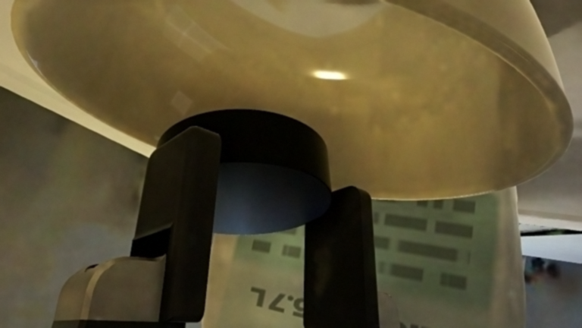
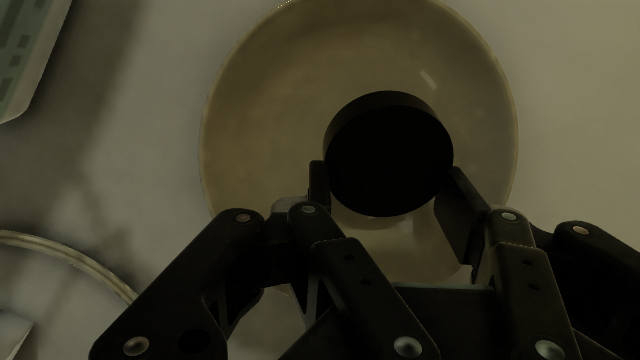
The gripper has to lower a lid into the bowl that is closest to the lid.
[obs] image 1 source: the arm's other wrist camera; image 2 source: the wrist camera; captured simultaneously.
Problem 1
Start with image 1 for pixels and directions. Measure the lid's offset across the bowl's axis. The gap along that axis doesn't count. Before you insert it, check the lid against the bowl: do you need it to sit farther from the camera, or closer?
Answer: Closer

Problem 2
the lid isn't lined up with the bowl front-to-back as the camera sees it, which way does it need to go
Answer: forward, toward the camera

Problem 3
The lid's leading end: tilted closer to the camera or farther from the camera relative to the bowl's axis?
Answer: Farther

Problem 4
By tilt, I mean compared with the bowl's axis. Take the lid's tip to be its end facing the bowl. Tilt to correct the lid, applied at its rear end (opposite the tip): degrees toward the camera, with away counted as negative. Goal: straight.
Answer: -16°

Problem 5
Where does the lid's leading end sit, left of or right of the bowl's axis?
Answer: Left
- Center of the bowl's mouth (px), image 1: (280, 136)
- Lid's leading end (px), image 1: (244, 158)
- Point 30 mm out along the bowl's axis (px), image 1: (258, 237)
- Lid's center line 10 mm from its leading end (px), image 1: (243, 189)
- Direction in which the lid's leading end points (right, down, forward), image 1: [-0.04, -0.87, 0.49]
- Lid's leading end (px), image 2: (382, 147)
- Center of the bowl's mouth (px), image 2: (362, 158)
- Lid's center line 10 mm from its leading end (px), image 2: (386, 159)
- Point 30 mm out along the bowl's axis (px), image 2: (375, 173)
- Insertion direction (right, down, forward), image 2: [-0.06, -0.22, 0.97]
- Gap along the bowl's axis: 0.88 cm
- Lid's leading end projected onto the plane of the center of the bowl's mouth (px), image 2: (378, 144)
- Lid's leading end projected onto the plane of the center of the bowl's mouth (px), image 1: (250, 130)
